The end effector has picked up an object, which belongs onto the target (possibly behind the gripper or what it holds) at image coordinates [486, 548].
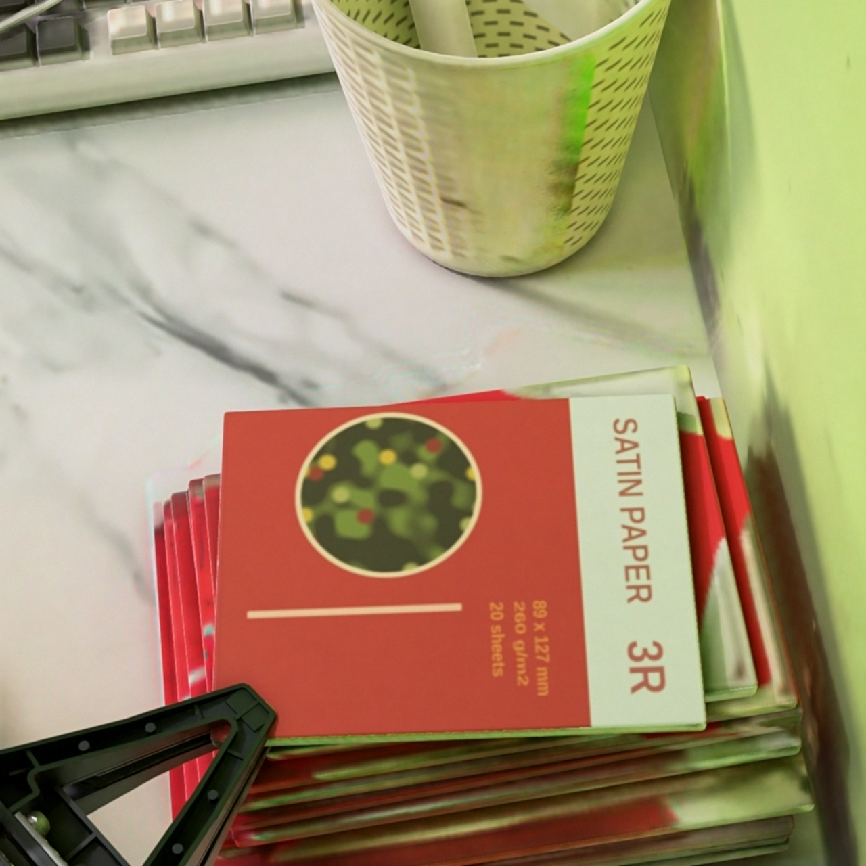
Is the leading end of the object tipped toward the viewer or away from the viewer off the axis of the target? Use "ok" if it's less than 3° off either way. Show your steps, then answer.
If it were straight, the object would be seen about 23° from end-on
It's seen about 24° from end-on
Its rear end leans 24 - 23 = 1° away from the viewer, so its leading end points toward the viewer
Final answer: ok
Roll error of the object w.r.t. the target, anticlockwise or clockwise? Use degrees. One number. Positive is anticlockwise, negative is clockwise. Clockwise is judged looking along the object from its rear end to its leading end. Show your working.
Across its leading end, its midline runs from [220, 577] to [688, 560]
Matched to the target, that would run from [220, 599] to [685, 538]
So it's rolled about 6° clockwise
Final answer: -6
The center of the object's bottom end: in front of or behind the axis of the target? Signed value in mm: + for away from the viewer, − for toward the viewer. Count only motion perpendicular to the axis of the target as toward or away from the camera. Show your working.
Leading end at [453, 568], target at [486, 548]
Gap along the axis ≈ 5.2 mm
Pushed straight on, it lands at [454, 575]
Its miss has a component of 23.8 px toward the viewer
Scale that way ≈ 3.13 px/mm
Offset = 23.8 / 3.13 = 7.6 mm
Final answer: -7.6
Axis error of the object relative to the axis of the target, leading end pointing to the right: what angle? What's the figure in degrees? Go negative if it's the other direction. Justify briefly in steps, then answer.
Leading end at [453, 568]
10 mm back along its center line: [452, 554]
If it were straight, that would be at [452, 555]
The difference has a component of 0.5 px to the right
At about 3.49 px/mm, that's 0.5 / 3.49 = 0.1 mm
Its rear end leans asin(0.1 / 10) = 1° that way, so its leading end points to the left
Final answer: -1
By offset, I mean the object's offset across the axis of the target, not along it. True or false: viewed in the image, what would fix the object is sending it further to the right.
True
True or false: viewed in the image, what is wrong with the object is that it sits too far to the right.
False
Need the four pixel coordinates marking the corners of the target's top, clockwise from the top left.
[235, 422], [689, 361], [760, 687], [263, 755]
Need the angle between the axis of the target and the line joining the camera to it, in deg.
23°
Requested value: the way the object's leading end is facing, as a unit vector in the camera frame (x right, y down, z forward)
[0.04, 0.47, 0.88]
